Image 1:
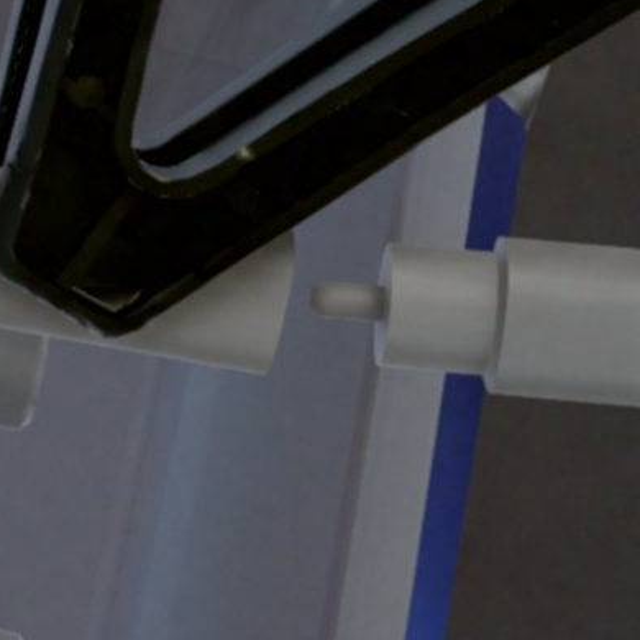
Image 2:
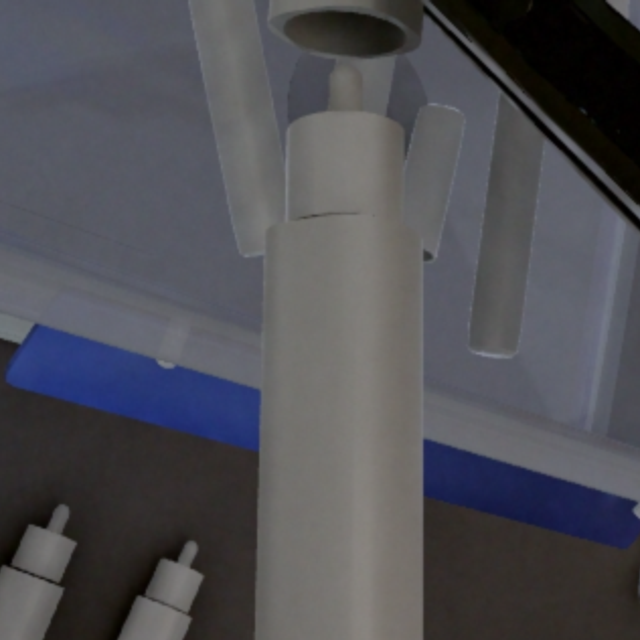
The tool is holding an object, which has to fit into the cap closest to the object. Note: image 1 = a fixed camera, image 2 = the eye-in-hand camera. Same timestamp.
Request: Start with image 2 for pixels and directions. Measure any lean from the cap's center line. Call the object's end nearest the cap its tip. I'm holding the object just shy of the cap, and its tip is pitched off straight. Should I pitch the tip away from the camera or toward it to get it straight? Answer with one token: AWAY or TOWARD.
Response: TOWARD

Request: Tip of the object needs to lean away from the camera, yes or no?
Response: No

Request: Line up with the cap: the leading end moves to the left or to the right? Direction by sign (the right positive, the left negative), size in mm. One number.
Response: -0.3

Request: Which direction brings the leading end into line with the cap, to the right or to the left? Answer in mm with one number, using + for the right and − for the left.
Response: -0.3

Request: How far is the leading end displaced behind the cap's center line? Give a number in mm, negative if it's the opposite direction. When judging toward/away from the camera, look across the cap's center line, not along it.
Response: -0.3
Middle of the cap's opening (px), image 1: (274, 296)
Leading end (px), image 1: (308, 298)
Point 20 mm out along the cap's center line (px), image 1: (505, 338)
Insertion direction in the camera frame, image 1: [-0.98, -0.17, -0.11]
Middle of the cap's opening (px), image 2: (344, 34)
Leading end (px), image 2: (346, 65)
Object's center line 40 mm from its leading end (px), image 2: (340, 520)
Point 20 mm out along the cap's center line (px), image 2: (327, 256)
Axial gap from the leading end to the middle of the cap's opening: 2.9 mm
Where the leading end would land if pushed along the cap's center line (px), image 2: (348, 33)
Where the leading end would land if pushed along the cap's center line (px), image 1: (275, 291)
